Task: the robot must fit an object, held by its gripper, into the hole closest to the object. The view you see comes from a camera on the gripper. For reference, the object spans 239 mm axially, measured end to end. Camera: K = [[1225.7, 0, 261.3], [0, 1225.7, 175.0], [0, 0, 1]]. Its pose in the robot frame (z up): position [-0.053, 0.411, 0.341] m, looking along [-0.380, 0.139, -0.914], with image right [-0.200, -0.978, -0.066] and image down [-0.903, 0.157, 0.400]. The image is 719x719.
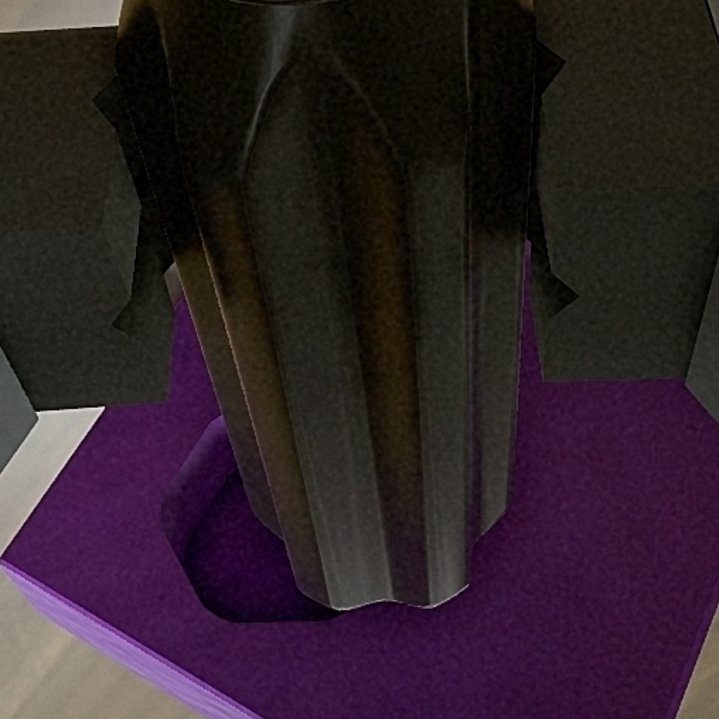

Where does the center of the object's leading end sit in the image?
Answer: (382, 509)

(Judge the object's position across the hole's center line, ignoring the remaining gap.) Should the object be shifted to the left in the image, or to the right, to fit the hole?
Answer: It should be shifted to the left.

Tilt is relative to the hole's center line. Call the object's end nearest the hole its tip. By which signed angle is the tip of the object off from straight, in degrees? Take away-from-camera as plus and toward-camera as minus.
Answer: -3°

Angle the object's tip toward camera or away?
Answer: away

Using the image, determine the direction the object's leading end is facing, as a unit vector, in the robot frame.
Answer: [-0.90, 0.08, -0.44]

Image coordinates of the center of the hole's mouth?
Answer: (280, 507)

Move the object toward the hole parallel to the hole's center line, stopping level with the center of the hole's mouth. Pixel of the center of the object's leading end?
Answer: (384, 536)

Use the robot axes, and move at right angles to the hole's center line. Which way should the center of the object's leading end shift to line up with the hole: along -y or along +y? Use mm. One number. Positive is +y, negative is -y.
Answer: +10

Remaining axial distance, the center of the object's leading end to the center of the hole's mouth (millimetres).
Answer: 7 mm

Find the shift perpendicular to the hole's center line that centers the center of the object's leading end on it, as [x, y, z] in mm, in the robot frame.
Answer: [2.6, 9.7, -2.8]

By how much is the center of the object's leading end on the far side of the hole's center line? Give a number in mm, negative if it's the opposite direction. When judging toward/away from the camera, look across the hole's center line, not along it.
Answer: -5

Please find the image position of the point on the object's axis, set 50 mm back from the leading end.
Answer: (335, 140)

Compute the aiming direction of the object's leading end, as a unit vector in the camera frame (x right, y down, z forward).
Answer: [0.13, 0.65, 0.75]

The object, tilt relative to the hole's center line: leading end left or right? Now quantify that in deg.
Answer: 0 degrees
